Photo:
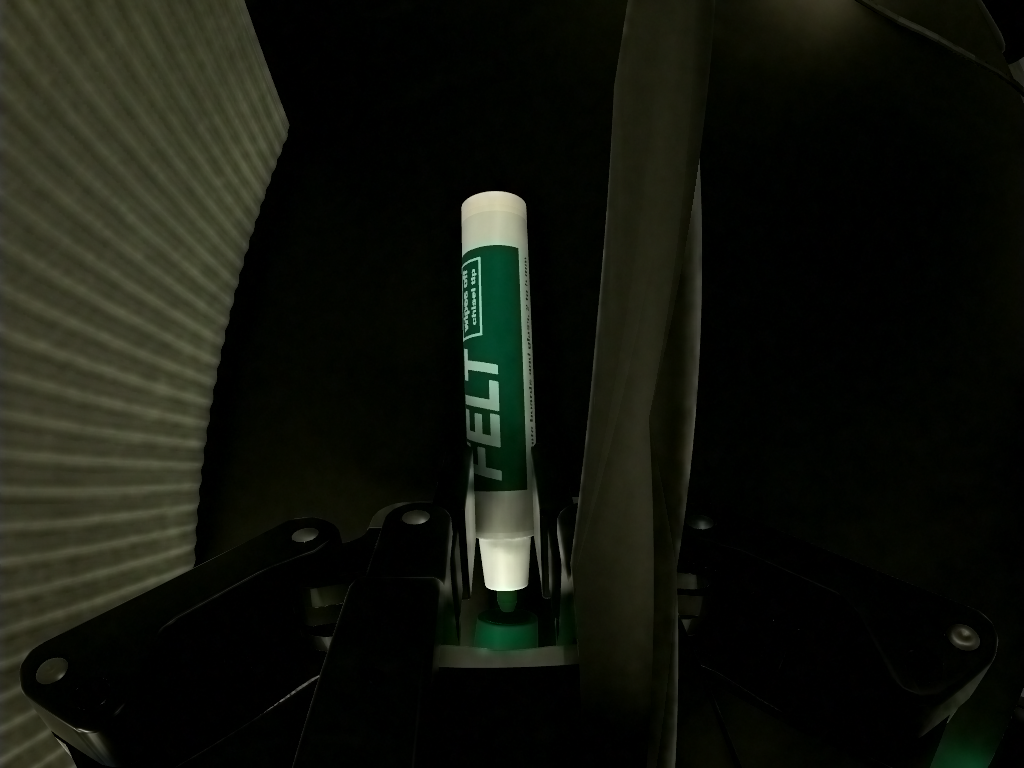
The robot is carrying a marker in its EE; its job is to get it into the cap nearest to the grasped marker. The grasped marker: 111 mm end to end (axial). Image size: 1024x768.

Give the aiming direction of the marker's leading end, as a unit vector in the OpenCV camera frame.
[0.04, 0.99, -0.15]

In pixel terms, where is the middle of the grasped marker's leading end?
[507, 610]

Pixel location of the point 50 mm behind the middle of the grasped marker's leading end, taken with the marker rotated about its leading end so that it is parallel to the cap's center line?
[515, 421]

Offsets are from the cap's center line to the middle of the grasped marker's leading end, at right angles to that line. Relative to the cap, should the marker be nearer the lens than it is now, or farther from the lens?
Farther

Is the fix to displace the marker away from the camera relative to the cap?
Yes

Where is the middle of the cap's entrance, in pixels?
[508, 616]

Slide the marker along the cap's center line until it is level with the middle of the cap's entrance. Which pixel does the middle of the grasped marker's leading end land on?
[507, 618]

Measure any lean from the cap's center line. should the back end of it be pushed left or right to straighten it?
right

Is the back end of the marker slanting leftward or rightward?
It slants leftward.

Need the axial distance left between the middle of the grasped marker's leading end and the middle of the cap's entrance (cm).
0.21 cm

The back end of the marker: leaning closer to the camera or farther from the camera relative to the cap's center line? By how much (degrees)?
closer, 1°
